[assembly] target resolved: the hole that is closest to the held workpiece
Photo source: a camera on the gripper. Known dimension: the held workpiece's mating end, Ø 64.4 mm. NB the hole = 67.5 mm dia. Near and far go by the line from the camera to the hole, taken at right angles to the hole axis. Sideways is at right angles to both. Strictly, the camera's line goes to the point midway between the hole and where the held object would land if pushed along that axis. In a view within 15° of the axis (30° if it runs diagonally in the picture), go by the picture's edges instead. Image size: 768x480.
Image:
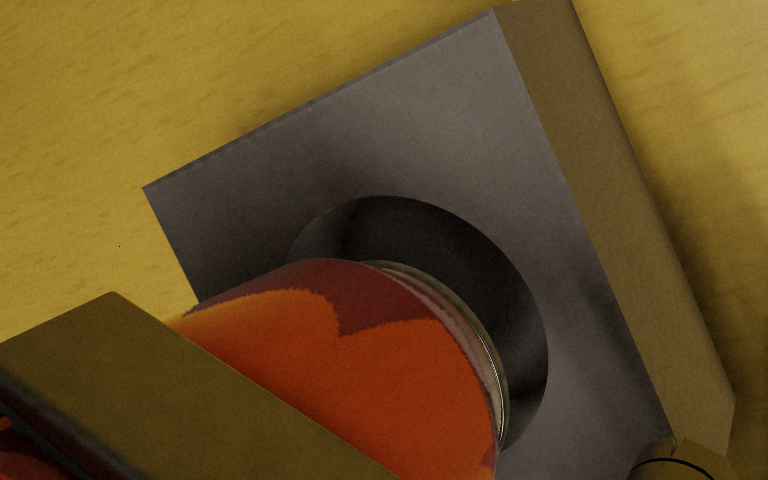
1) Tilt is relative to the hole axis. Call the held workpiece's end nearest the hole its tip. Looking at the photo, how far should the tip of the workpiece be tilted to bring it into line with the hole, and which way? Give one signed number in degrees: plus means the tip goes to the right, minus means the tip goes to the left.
-8°

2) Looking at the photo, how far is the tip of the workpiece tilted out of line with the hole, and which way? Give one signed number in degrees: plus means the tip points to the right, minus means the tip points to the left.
8°

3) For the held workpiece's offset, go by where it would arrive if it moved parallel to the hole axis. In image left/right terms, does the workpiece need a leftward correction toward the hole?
Yes

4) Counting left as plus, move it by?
5 mm

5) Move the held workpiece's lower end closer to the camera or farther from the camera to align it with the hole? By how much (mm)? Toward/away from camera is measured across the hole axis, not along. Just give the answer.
1 mm closer

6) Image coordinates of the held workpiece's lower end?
(399, 377)

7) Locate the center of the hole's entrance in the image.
(402, 338)

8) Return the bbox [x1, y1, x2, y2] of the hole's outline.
[277, 196, 547, 468]

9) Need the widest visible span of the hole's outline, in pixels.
300

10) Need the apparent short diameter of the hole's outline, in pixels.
239

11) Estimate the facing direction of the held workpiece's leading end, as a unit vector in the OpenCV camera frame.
[0.57, -0.27, 0.78]

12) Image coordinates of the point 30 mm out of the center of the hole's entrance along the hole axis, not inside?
(337, 403)

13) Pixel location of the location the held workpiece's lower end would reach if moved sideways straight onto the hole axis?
(382, 357)

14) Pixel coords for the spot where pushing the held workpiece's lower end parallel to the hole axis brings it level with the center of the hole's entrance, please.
(418, 356)
